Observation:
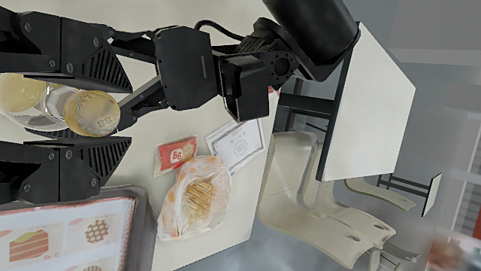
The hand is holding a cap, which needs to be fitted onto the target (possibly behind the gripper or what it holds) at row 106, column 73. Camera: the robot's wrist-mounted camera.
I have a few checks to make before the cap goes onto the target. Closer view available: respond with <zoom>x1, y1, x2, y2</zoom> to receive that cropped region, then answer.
<zoom>30, 50, 130, 150</zoom>
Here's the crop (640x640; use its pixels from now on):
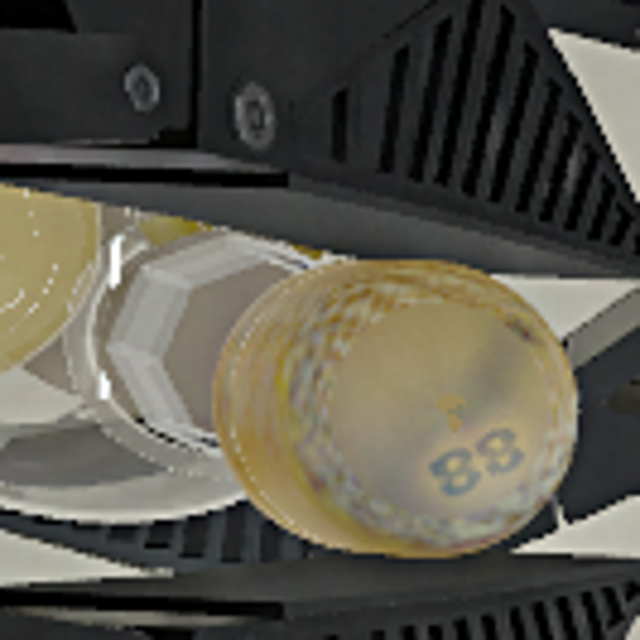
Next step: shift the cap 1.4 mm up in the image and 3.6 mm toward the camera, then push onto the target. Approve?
No. Tilt the cap's rear end 7° down in the image, pivoting on its leading end. Then make that move, and push it straight on.
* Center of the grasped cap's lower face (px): [369, 406]
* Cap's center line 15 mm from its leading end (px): [436, 410]
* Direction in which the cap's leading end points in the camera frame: [-0.78, -0.07, 0.62]
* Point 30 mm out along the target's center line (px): [391, 400]
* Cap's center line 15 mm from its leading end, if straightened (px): [431, 428]
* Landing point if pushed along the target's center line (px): [303, 384]
